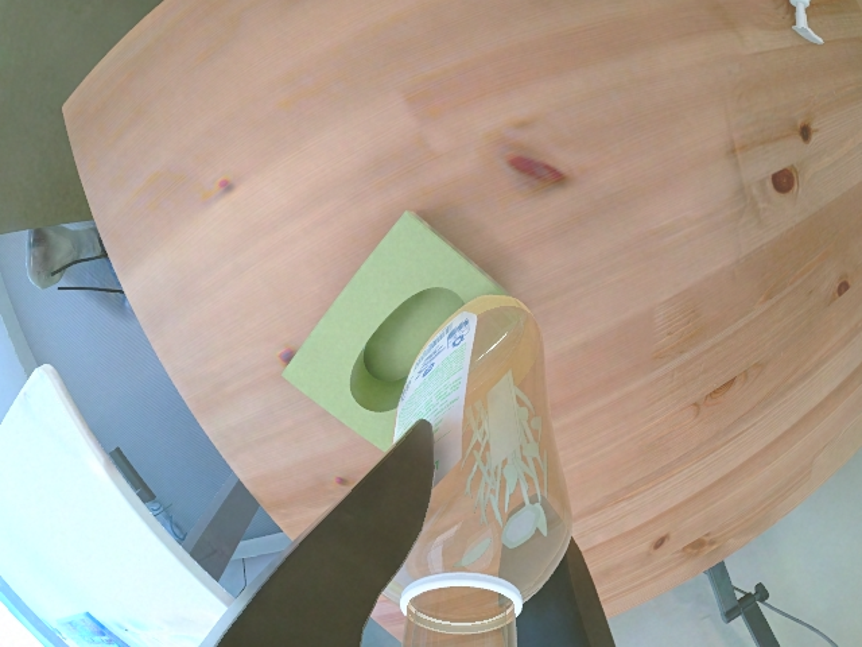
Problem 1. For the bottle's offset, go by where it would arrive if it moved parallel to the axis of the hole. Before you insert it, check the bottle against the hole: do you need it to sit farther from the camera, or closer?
Farther
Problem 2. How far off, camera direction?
3.4 mm too close to the camera.
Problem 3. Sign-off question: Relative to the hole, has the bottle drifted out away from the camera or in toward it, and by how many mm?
In toward the camera, 3.4 mm
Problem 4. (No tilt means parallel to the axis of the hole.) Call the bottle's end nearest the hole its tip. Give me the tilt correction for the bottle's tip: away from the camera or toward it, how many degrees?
Away from the camera, 4°
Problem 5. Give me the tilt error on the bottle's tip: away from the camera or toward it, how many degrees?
Toward the camera, 4°
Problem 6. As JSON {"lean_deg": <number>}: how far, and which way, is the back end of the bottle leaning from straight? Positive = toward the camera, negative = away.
{"lean_deg": -4}
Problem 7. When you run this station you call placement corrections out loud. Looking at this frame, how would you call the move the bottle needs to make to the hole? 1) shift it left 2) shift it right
1
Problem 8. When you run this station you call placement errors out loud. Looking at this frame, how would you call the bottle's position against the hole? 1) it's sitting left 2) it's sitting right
2
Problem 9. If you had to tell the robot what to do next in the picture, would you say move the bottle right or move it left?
I'd say move it left.
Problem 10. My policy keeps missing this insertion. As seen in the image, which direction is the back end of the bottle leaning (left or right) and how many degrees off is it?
Left, 3 degrees
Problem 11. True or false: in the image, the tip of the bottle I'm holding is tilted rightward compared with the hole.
True
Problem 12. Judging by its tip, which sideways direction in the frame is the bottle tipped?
Right
